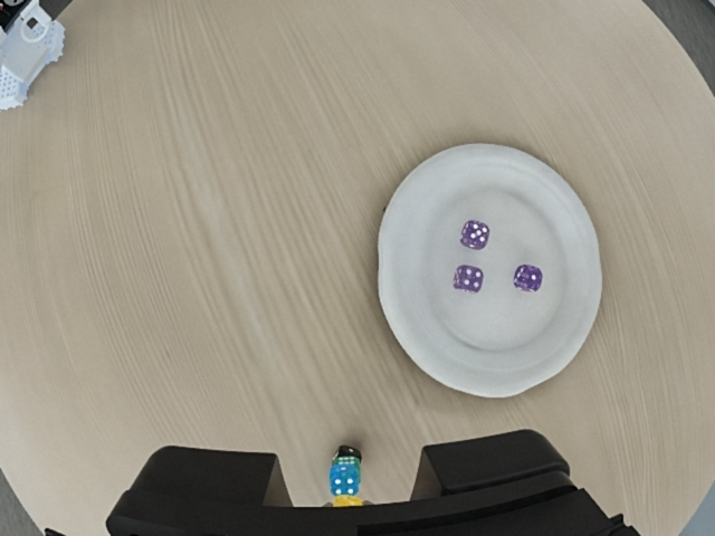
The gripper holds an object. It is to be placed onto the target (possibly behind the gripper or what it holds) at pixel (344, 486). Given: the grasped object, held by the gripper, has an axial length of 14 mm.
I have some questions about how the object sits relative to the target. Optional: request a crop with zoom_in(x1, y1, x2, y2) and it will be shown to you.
zoom_in(290, 416, 410, 536)
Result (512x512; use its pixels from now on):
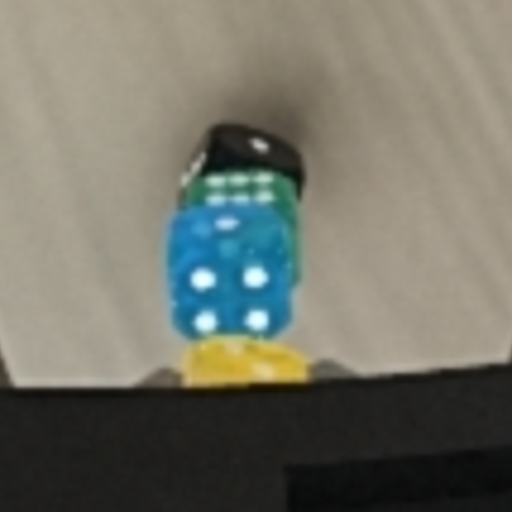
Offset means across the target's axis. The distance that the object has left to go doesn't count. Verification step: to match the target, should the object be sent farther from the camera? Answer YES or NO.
NO
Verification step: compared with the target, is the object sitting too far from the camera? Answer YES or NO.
YES
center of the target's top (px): (230, 300)
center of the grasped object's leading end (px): (238, 386)
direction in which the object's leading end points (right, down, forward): [-0.06, 0.11, 0.99]
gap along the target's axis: 16 mm
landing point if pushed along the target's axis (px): (234, 318)
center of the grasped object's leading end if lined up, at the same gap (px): (234, 367)
